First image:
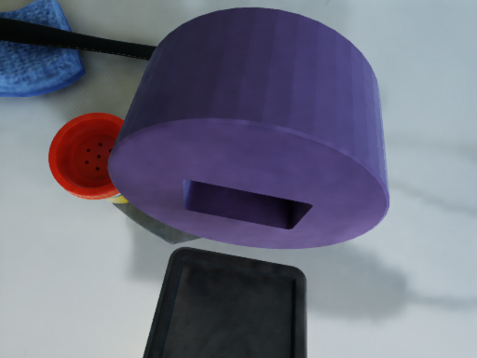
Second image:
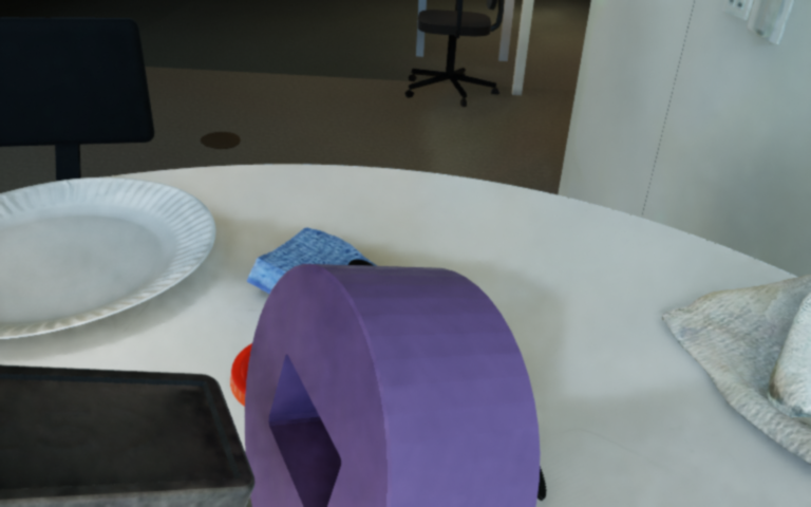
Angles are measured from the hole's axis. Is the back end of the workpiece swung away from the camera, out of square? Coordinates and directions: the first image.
No
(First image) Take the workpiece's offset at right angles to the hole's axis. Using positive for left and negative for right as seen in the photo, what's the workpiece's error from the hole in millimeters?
-0.7 mm
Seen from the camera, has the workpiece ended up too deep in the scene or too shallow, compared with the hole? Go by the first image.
Too deep
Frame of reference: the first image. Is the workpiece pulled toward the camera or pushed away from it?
pushed
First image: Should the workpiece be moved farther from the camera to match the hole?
No
